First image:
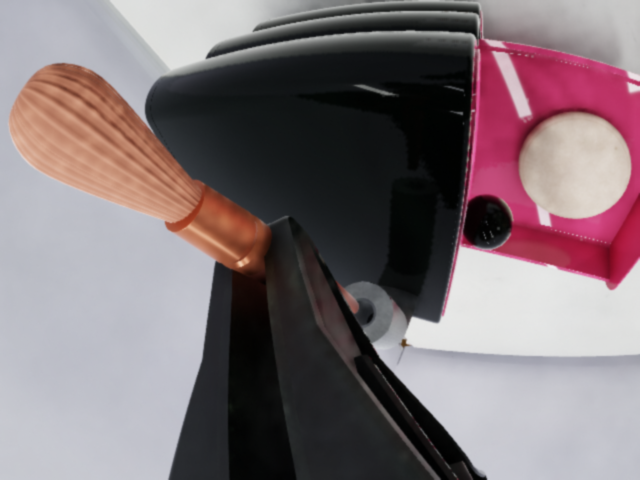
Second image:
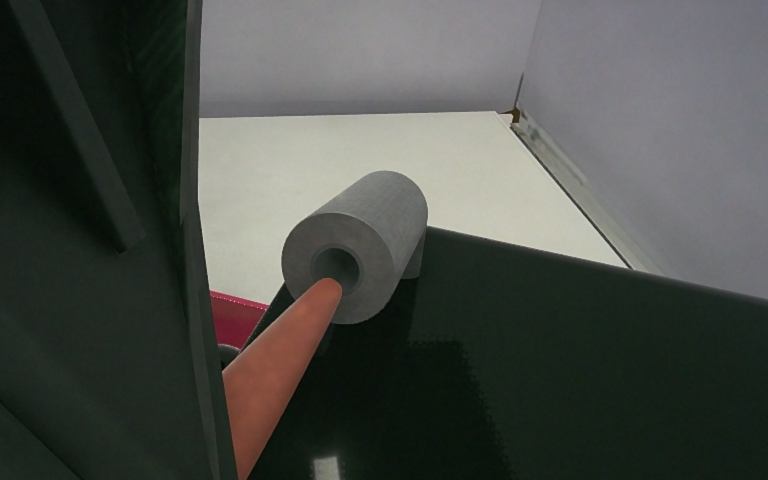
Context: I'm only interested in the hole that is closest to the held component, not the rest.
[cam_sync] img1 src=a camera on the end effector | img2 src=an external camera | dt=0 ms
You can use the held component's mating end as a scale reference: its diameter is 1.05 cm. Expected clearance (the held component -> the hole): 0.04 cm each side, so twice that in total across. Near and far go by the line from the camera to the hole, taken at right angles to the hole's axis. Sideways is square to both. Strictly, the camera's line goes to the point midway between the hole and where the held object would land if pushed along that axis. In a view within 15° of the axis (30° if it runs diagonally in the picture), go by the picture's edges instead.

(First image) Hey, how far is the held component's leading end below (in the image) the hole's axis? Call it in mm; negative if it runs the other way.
-0.2
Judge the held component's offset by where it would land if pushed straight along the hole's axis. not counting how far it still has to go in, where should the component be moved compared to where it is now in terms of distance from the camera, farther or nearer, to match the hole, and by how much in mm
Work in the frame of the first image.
nearer, 1.6 mm
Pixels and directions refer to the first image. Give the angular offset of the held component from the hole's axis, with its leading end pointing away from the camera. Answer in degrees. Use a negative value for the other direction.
-1
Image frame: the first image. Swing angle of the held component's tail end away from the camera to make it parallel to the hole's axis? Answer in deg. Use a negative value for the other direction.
-1
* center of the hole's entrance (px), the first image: [361, 313]
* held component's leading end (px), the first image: [352, 307]
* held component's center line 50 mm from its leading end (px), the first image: [298, 276]
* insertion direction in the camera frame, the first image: [0.37, 0.36, 0.86]
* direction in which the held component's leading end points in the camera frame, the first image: [0.38, 0.37, 0.85]
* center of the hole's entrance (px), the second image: [336, 270]
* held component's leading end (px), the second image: [330, 288]
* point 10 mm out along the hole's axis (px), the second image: [323, 286]
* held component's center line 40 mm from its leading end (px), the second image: [251, 392]
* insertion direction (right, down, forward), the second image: [0.21, -0.30, 0.93]
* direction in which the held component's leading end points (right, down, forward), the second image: [0.20, -0.30, 0.93]
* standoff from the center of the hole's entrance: 9.5 mm
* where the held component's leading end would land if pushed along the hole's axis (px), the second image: [342, 273]
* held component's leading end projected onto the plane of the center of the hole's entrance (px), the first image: [358, 310]
